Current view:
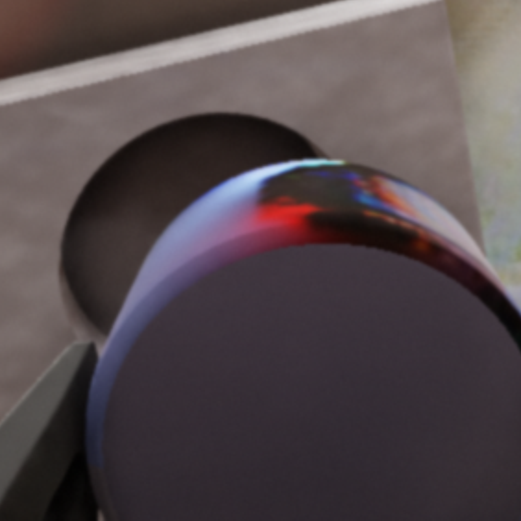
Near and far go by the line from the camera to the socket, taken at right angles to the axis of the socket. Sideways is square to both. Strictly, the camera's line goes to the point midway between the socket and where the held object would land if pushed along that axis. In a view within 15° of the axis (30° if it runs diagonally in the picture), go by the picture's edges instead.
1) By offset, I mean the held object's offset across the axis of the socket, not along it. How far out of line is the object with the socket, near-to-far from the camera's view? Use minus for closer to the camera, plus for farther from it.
+6.1 mm
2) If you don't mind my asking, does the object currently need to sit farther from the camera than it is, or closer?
closer
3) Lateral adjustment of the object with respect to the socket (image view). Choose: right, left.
Left
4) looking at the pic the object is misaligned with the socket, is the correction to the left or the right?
to the left
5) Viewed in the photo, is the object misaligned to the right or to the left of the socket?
Right
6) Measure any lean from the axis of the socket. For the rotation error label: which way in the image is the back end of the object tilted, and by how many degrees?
Left, 12°
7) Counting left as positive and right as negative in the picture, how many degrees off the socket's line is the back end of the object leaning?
12°
